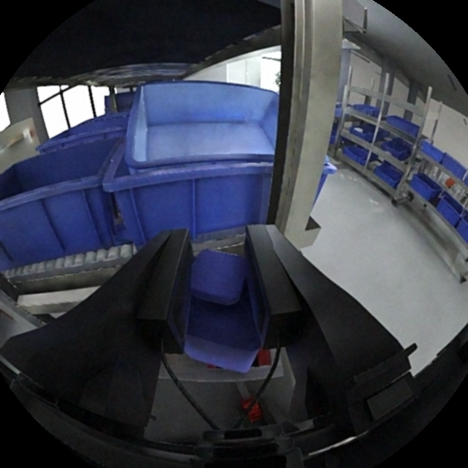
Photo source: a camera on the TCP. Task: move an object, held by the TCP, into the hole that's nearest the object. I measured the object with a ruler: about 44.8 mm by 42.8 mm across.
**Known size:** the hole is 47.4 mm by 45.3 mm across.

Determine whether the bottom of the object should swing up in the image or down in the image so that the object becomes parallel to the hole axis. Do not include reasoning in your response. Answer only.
Up
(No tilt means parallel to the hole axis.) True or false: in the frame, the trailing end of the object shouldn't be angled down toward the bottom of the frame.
False
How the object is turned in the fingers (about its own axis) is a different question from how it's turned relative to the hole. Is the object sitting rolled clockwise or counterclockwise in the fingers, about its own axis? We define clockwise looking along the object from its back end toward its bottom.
Clockwise
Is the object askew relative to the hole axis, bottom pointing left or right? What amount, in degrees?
0.1° left
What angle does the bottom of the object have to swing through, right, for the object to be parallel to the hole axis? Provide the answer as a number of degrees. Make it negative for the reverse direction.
0.1
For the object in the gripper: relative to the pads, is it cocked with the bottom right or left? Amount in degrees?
0.0°
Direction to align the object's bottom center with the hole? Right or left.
Right
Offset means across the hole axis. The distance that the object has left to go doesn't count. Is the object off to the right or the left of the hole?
It's off to the left.
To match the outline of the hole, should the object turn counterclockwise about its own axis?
Yes
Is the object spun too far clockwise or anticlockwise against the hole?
clockwise
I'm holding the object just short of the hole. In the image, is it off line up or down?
down
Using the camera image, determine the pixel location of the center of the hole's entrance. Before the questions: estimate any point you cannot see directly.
(238, 340)
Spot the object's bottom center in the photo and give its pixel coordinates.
(225, 340)
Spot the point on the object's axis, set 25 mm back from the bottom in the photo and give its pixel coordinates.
(223, 329)
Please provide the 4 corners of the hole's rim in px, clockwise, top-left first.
(207, 314), (264, 312), (271, 365), (207, 368)
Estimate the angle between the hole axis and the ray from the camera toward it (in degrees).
12.2
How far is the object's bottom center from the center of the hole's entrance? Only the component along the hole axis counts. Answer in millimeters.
Unclear when looking along the axis: about 0 to 12 mm. A side view would settle it.
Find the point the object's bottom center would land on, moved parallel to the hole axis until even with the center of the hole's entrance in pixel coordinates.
(225, 341)
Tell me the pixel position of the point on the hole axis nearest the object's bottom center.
(238, 339)
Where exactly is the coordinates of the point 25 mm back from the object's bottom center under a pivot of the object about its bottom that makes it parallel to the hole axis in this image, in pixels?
(223, 332)
